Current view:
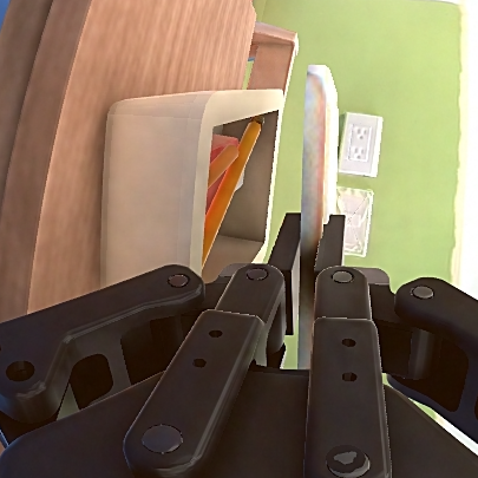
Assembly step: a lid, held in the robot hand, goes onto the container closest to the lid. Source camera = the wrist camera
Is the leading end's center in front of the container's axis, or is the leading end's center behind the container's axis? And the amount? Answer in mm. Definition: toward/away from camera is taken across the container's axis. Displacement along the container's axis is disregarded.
Can't tell exactly from this view: somewhere between 25 mm in front and 13 mm in front. I'd look again from closer, or from another side.

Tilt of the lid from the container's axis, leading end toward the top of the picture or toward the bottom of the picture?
down

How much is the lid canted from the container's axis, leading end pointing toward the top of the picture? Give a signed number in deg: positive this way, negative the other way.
-5.6

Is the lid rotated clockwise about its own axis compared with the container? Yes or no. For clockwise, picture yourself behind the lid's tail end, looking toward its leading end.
yes

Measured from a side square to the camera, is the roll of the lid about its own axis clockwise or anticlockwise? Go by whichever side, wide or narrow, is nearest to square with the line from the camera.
anticlockwise

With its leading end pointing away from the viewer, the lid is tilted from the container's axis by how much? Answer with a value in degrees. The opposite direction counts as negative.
-0.7

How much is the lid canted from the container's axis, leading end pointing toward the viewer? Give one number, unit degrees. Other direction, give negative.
+0.7

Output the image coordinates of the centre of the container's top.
[246, 202]

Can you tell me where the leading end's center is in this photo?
[316, 213]

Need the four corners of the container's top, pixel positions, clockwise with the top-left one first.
[203, 90], [285, 88], [267, 254], [184, 390]

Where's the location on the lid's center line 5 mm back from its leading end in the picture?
[327, 214]

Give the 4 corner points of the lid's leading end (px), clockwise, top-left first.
[305, 57], [327, 91], [321, 278], [296, 441]

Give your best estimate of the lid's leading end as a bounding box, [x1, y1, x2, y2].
[296, 57, 327, 441]

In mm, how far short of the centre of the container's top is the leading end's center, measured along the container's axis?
37 mm

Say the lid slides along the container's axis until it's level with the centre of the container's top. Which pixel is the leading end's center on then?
[237, 201]
